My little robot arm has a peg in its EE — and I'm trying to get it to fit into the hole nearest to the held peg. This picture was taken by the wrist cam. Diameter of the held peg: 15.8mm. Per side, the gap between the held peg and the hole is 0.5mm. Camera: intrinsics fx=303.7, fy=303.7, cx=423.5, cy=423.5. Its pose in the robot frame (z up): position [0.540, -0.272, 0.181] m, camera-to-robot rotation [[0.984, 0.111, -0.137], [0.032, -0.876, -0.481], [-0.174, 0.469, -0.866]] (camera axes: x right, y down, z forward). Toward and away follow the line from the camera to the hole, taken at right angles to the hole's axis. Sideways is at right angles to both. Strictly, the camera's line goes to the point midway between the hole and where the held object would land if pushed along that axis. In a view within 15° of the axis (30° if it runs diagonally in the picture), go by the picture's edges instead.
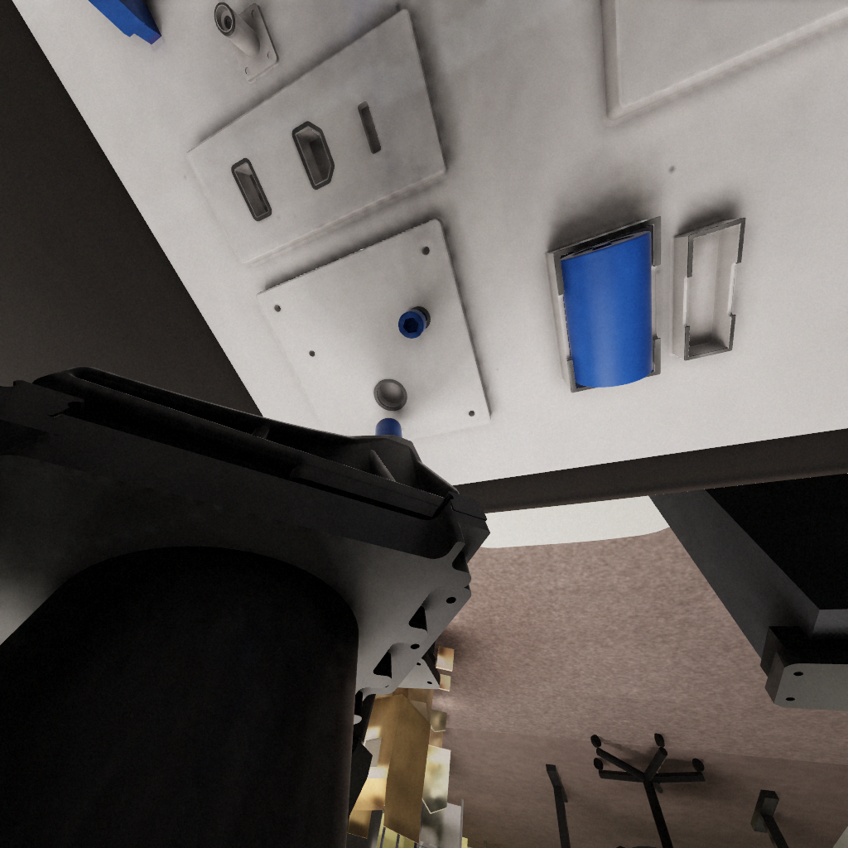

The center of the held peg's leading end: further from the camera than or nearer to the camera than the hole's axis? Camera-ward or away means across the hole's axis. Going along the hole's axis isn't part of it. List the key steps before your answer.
Leading end at [388, 429], hole at [390, 395]
Gap along the axis ≈ 10.3 mm
Pushed straight in, it lands at [392, 421]
Its miss has a component of 20.8 px further from the camera
Scale that way ≈ 1.37 px/mm
Offset = 20.8 / 1.37 = 15.2 mm
Answer: Further

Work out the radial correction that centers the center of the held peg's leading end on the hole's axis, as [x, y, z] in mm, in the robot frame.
[-1.3, 18.1, 0.0]

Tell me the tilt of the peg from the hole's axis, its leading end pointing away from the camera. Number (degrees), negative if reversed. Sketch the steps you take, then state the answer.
Leading end at [388, 429]
10 mm back along its center line: [388, 437]
If it were straight, that would be at [383, 437]
The difference has a component of 2.5 px nearer to the camera
At about 1.4 px/mm, that's 2.5 / 1.4 = 1.8 mm
Its tail end leans asin(1.8 / 10) = 10° that way, so its leading end points further from the camera
Answer: 10

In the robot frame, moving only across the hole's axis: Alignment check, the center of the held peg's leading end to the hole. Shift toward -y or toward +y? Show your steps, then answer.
Move to the right ≈ -10.0 mm, along [0.87, -0.49, 0.00]
Move further from the camera ≈ -15.2 mm, along [-0.49, -0.87, 0.00]
y: -10.0 × -0.49 + -15.2 × -0.87 = 18.1 mm
Answer: +y

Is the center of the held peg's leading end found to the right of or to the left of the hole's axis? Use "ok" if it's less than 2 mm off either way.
Right

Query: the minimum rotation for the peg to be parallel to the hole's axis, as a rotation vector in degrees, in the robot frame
[2, -17, 0]

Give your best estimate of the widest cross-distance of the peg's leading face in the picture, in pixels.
26

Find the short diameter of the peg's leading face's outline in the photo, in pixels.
23

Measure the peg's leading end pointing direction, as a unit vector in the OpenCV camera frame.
[-0.12, -0.44, 0.89]
